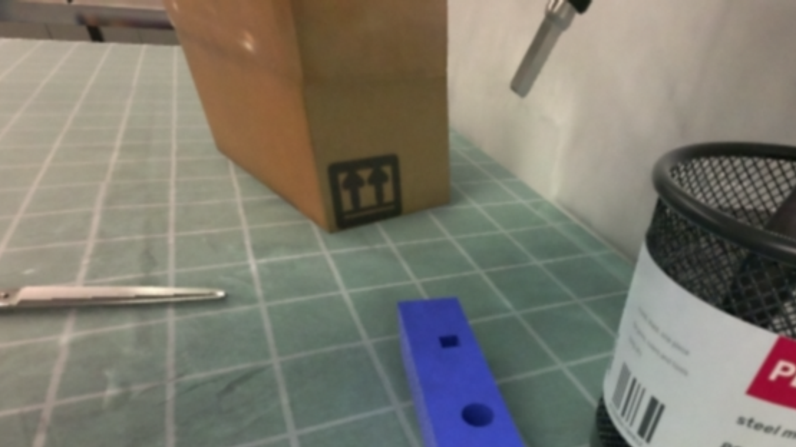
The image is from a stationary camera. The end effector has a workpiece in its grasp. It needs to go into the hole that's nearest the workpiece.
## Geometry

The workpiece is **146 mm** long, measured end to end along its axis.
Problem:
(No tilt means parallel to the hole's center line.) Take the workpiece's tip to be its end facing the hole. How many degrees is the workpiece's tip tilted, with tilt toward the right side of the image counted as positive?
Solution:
-27.5°
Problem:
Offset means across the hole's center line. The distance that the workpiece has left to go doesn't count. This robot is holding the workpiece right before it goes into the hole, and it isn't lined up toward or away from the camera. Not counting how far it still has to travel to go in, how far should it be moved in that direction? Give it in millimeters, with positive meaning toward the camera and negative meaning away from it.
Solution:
+4 mm
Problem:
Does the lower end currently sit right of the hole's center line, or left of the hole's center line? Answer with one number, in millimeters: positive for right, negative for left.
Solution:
3
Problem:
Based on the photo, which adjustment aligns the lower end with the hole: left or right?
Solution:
left
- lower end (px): (516, 93)
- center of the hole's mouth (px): (477, 414)
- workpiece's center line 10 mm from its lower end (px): (546, 38)
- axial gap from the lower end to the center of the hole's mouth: 85 mm
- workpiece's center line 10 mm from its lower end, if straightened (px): (522, 27)
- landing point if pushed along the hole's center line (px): (488, 407)
